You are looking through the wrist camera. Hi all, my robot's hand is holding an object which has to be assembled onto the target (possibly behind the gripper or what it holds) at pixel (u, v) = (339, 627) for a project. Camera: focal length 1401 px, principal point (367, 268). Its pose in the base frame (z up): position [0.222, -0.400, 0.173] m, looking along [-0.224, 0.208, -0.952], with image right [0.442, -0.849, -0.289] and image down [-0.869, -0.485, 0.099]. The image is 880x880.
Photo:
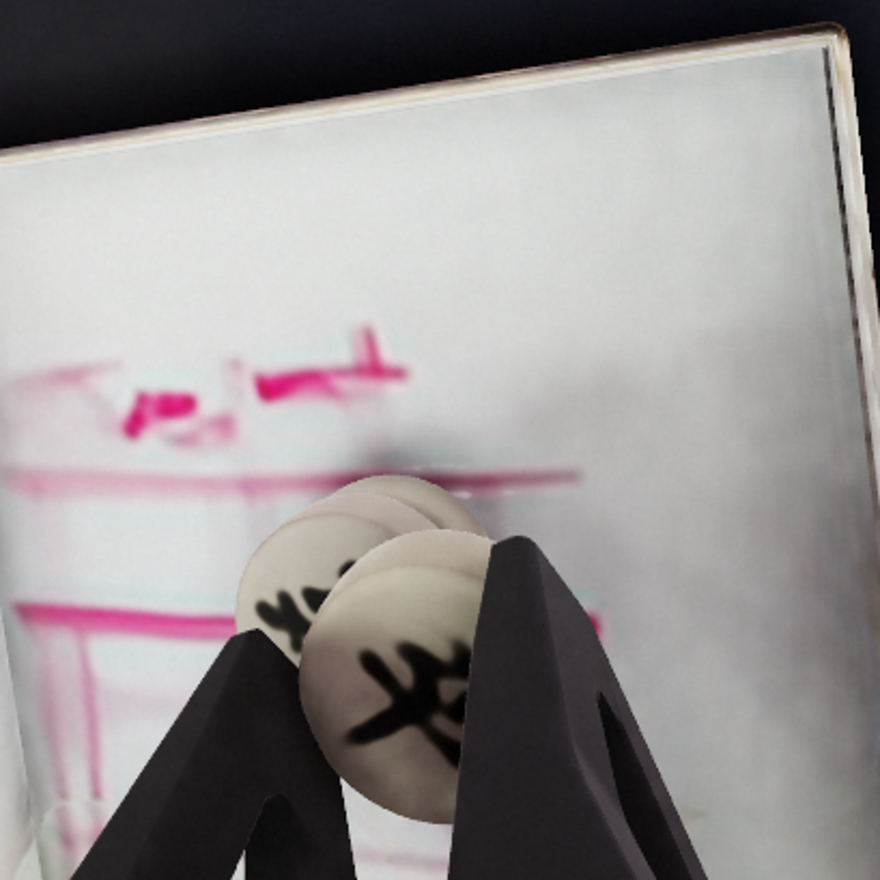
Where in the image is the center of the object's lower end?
(451, 651)
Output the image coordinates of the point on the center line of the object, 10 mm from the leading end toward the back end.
(430, 697)
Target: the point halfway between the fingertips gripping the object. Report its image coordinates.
(405, 622)
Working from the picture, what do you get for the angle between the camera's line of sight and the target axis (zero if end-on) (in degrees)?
27°
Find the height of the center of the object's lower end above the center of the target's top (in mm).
14 mm
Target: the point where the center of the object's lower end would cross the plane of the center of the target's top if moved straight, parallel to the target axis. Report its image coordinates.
(480, 607)
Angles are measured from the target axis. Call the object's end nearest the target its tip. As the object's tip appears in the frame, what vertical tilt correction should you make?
Tip tilted down
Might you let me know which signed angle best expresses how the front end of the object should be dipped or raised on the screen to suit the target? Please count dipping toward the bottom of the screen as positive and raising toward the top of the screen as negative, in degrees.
+4°
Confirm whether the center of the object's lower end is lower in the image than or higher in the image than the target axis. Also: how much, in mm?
higher, 4 mm
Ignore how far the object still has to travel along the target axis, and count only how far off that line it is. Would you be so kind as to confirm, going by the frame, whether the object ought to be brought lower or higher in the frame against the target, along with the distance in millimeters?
Lower, 4 mm
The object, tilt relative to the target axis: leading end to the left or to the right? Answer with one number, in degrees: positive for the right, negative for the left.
-2
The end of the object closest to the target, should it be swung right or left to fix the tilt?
It should be swung right.
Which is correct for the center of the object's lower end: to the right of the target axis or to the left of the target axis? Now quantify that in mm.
right, 16 mm
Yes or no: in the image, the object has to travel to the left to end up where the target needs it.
Yes
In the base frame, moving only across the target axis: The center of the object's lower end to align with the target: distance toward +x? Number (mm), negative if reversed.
-11
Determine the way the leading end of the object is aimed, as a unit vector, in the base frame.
[0.05, 0.06, -1.00]
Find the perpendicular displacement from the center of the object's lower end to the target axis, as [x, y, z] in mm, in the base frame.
[-11.1, 12.6, 0.0]
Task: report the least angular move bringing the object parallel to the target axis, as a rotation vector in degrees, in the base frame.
[-4, 3, 0]
